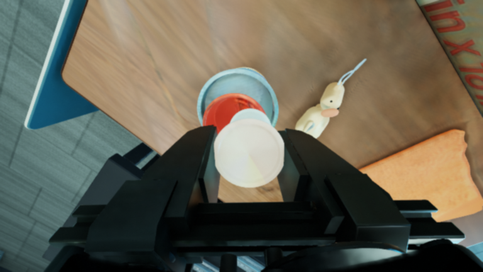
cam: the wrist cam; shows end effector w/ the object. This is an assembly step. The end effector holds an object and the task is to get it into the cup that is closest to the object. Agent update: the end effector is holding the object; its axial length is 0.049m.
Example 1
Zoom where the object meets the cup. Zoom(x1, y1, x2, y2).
zoom(160, 40, 320, 200)
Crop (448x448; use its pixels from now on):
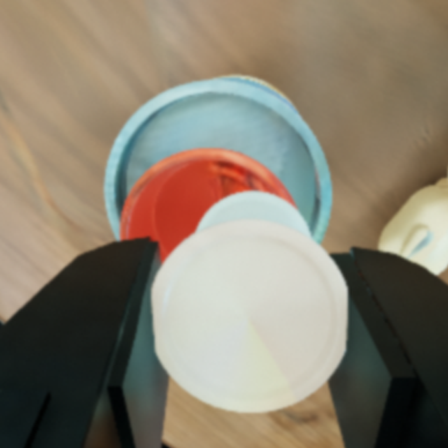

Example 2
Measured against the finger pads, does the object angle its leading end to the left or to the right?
Right

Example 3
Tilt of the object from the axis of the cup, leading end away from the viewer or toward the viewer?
Away

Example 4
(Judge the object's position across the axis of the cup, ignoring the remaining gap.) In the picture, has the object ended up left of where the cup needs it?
No

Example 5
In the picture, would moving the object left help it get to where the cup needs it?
Yes

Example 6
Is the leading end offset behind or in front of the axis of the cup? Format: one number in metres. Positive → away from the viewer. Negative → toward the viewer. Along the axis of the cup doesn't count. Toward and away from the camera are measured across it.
-0.0022

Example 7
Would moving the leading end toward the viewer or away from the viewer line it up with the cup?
Away
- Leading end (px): [252, 251]
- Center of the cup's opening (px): [209, 243]
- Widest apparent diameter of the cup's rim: 168 px
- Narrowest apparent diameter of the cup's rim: 155 px
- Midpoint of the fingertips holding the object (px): [244, 279]
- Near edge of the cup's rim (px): [225, 160]
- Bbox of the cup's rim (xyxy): [128, 159, 293, 316]
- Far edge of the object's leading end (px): [240, 306]
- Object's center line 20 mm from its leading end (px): [251, 271]
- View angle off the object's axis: 11.8°
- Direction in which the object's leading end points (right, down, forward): [0.06, -0.24, 0.97]
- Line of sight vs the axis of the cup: 22.2°
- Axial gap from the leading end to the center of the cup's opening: 0.0043 m
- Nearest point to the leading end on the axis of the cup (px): [207, 249]
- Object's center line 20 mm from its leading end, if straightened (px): [249, 287]
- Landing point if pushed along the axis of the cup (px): [252, 244]
